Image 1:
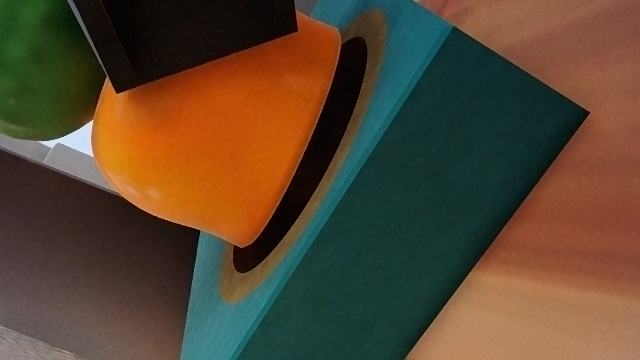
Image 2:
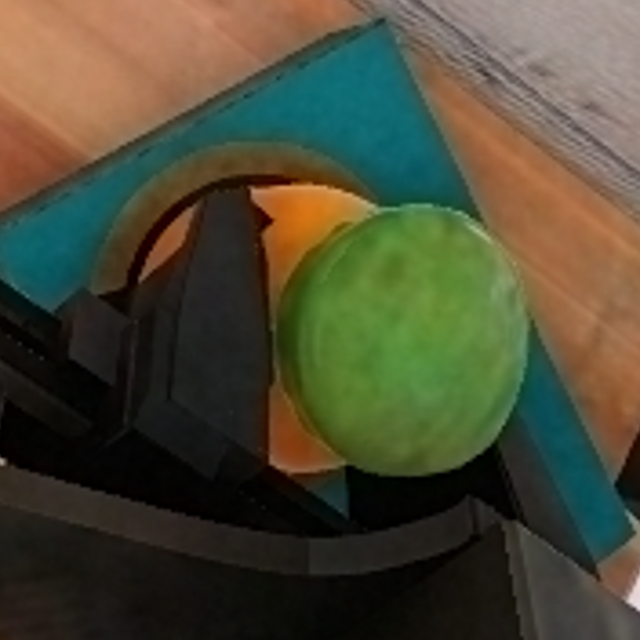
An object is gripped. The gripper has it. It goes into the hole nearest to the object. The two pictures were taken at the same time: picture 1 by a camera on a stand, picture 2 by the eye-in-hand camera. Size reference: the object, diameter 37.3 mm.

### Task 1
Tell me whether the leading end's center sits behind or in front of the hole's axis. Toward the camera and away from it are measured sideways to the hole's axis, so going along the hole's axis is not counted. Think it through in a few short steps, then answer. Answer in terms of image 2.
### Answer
Image 2: leading end at (249, 318), hole at (259, 318)
Image 1: leading end at (290, 139), hole at (294, 152)
Let g be the gap along the axis, d the offset away from image 2's camera, and s the offset downward in image 2
s ≈ 0.2 mm
In image 2 it looks -1.4 mm out along the axis: 0.39 g + 0.92 d = -1.4
In image 1 it looks 1.6 mm out along the axis: 0.97 g + 0.18 d + 0.13 s = 1.6
Solving: g = 2.1 mm, d = -2.4 mm
Answer: in front

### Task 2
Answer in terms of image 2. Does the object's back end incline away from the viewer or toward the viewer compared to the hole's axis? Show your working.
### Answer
Leading end at (249, 318)
30 mm back along its center line: (365, 334)
If it were straight, that would be at (342, 333)
The difference has a component of 23.4 px away from the viewer
At about 7.36 px/mm, that's 23.4 / 7.36 = 3.2 mm
Its back end leans asin(3.2 / 30) = 6° that way, so its leading end points toward the viewer
Answer: away

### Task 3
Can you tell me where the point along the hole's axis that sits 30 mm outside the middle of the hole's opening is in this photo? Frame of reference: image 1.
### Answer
(118, 60)

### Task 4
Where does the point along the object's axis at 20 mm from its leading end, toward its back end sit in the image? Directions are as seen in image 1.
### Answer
(169, 86)

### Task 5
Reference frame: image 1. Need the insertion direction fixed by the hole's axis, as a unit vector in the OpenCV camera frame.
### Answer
[0.85, 0.44, 0.27]

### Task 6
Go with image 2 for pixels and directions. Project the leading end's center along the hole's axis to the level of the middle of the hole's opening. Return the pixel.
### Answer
(244, 317)

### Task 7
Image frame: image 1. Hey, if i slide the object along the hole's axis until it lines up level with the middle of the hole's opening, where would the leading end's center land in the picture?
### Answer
(301, 145)
